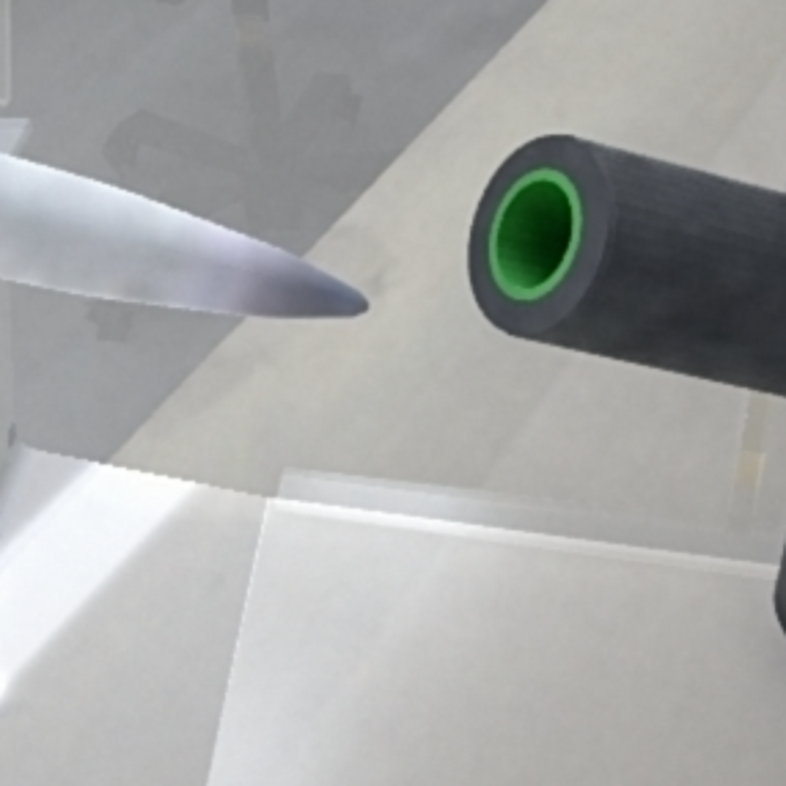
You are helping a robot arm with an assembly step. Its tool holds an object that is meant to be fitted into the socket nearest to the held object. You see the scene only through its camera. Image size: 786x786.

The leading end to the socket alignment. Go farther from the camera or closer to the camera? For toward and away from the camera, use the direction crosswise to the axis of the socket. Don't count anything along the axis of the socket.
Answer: Farther
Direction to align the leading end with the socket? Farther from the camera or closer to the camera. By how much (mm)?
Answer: Farther, 6.3 mm
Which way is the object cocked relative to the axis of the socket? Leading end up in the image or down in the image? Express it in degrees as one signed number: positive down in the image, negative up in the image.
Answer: 1
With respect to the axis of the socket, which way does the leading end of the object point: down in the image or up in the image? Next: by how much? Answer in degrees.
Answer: Down, 1°
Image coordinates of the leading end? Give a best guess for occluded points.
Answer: (366, 306)
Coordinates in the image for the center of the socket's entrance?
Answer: (532, 234)
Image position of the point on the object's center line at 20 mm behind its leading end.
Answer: (110, 243)
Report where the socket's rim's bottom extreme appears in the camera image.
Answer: (519, 288)
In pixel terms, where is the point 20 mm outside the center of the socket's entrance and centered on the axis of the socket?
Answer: (310, 179)
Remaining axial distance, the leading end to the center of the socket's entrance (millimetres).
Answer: 16.6 mm
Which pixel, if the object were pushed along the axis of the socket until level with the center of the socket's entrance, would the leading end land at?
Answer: (561, 350)
